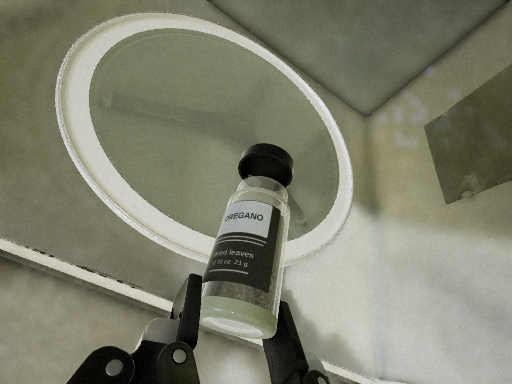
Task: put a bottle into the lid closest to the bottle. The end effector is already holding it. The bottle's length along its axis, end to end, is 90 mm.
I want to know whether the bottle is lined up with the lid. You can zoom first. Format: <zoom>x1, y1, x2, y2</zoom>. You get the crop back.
<zoom>90, 80, 370, 360</zoom>
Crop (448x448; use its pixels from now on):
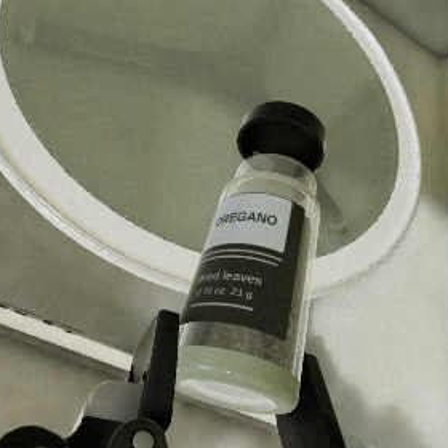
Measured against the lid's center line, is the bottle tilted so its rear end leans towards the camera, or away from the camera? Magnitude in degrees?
2° towards
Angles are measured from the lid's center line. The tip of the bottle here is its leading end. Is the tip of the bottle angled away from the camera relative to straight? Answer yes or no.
yes
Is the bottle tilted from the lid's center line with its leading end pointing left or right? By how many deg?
1° left
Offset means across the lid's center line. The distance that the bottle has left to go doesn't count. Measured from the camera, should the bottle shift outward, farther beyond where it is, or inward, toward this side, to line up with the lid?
Outward
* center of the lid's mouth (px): (279, 150)
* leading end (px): (275, 182)
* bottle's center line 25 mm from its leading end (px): (265, 226)
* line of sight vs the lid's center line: 47°
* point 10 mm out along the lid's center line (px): (275, 165)
